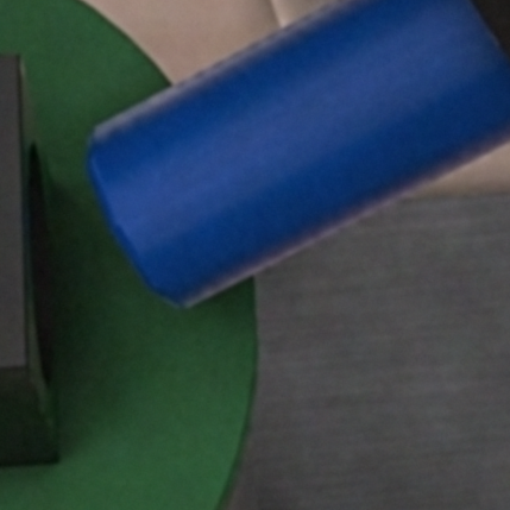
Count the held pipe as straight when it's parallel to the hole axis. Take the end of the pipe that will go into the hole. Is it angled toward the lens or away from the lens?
Away from the lens
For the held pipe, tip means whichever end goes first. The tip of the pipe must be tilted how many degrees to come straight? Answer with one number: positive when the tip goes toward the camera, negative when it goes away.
+10.4°
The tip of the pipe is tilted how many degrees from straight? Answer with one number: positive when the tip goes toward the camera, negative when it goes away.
-10.4°
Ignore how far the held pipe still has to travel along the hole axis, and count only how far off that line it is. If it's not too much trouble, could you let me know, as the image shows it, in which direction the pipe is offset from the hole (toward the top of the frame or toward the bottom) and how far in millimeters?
Toward the top of the frame, 4.3 mm
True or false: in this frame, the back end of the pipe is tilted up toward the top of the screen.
True
